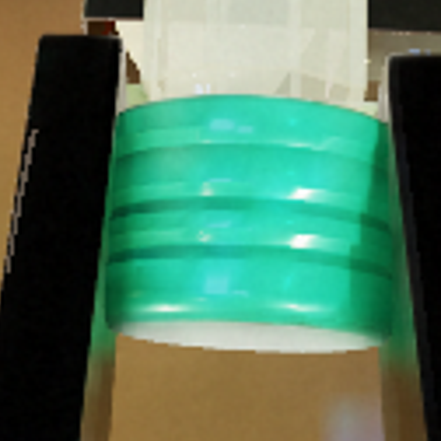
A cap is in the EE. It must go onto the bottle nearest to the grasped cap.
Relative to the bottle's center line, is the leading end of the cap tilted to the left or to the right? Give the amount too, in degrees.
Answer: 0°
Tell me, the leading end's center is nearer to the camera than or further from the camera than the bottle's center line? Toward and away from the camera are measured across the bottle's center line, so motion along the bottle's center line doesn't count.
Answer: further
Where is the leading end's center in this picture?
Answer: (252, 128)
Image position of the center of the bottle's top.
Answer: (253, 94)
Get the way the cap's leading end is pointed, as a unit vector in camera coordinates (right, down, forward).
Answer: [0.06, -0.92, 0.39]
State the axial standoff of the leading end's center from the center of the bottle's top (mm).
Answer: 2.4 mm
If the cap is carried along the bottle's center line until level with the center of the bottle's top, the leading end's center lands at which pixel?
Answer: (252, 102)
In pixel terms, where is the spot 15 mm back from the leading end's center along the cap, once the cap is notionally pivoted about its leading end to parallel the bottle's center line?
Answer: (246, 305)
